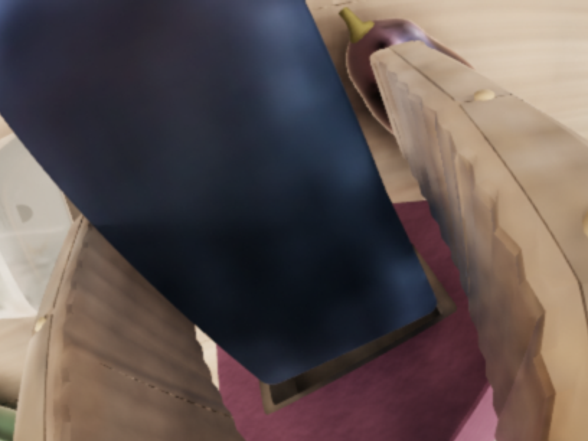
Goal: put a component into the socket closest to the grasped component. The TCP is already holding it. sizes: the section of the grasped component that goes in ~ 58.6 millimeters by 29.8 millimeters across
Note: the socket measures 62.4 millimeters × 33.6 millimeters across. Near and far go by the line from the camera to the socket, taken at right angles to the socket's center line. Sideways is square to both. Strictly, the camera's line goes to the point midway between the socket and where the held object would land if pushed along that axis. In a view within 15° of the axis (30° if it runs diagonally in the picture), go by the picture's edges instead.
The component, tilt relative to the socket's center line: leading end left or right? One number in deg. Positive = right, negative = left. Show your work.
Leading end at (341, 318)
50 mm back along its center line: (260, 199)
If it were straight, that would be at (248, 208)
The difference has a component of 14.9 px right
At about 4.12 px/mm, that's 14.9 / 4.12 = 3.6 mm
Its back end leans asin(3.6 / 50) = 4° that way, so its leading end points left
Answer: -4
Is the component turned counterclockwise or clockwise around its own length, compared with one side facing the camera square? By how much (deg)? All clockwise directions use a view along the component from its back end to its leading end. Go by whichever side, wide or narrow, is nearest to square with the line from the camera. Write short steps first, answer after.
Across its leading end, its midline runs from (267, 353) to (420, 280)
Square to the camera, that would run from (270, 366) to (412, 269)
So it's rolled about 12° clockwise
Answer: clockwise, 12 degrees
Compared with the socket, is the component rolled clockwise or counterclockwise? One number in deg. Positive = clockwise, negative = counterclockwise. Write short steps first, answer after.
Across its leading end, its midline runs from (267, 353) to (420, 280)
Matched to the socket, that would run from (267, 356) to (419, 277)
So it's rolled about 2° clockwise
Answer: 2
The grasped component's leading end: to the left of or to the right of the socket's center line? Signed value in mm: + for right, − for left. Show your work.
Leading end at (341, 318), socket at (341, 324)
Gap along the axis ≈ 4.1 mm
Pushed straight in, it lands at (347, 325)
Its miss has a component of 4.5 px right
Scale that way ≈ 3.01 px/mm
Offset = 4.5 / 3.01 = 1.5 mm
Answer: 1.5
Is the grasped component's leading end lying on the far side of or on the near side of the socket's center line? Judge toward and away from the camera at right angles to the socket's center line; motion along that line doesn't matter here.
near side
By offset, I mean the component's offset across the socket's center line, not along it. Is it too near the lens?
Yes
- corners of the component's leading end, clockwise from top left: (263, 322), (404, 253), (439, 311), (271, 388)
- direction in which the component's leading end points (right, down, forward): [0.40, 0.64, 0.65]
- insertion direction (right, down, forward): [0.46, 0.60, 0.65]
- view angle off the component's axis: 44 degrees
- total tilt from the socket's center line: 4 degrees
